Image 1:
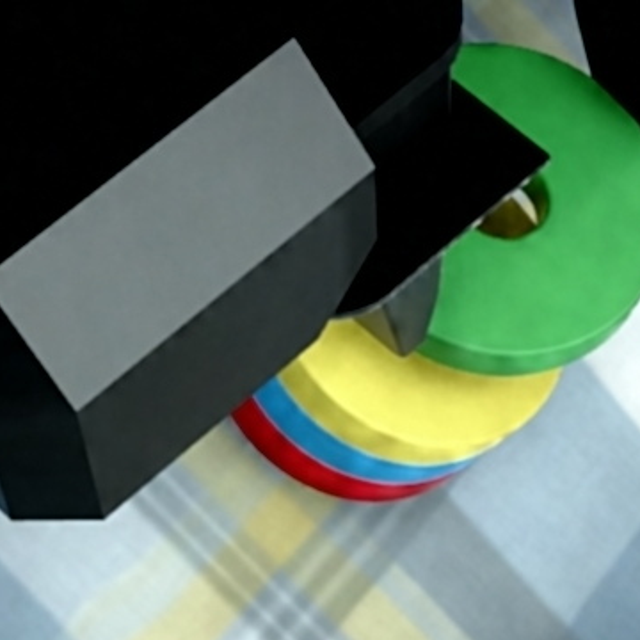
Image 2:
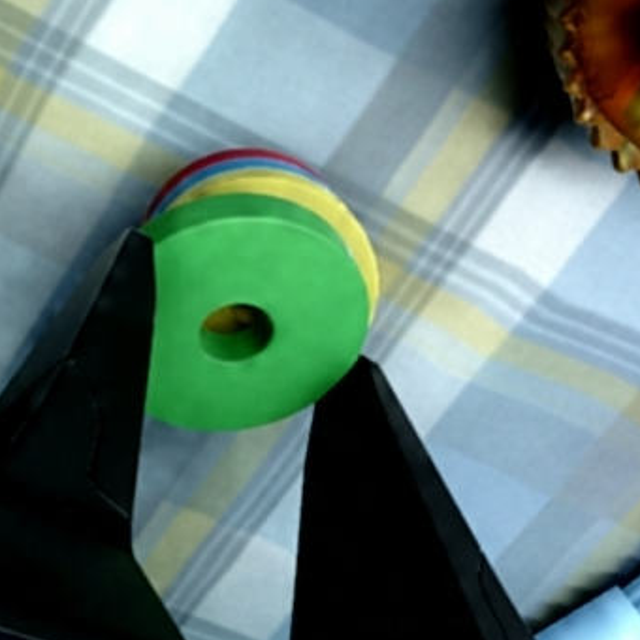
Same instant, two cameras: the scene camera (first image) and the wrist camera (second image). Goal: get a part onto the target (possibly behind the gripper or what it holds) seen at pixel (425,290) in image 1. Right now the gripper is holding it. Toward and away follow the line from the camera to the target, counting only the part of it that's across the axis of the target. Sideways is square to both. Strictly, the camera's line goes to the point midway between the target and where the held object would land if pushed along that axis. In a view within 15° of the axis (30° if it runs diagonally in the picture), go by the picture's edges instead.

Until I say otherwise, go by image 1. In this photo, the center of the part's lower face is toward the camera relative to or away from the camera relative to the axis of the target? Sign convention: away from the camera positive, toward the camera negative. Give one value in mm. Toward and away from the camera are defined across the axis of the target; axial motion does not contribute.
+7.2
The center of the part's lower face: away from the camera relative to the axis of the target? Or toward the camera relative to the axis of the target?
away
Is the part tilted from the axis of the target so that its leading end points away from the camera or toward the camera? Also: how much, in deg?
away, 11.5°
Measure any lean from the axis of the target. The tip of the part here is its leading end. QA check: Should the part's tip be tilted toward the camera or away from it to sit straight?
The tip should be tilted 11.5° toward the camera.
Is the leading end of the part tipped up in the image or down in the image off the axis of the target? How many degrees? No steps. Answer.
down, 9.9°
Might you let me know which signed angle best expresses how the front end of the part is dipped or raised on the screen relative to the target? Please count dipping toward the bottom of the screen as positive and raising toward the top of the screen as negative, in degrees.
+9.9°
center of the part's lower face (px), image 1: [490, 220]
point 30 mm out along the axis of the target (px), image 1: [529, 197]
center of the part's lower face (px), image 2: [228, 304]
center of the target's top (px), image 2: [258, 294]
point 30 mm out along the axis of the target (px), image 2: [283, 372]
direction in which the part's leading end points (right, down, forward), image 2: [-0.10, -0.53, 0.84]
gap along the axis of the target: 11.5 mm
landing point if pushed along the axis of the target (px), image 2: [222, 279]
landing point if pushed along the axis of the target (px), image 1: [452, 255]
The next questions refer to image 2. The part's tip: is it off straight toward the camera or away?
Toward, by 15.1°.
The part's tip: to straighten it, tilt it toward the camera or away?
Away, by 15.1°.
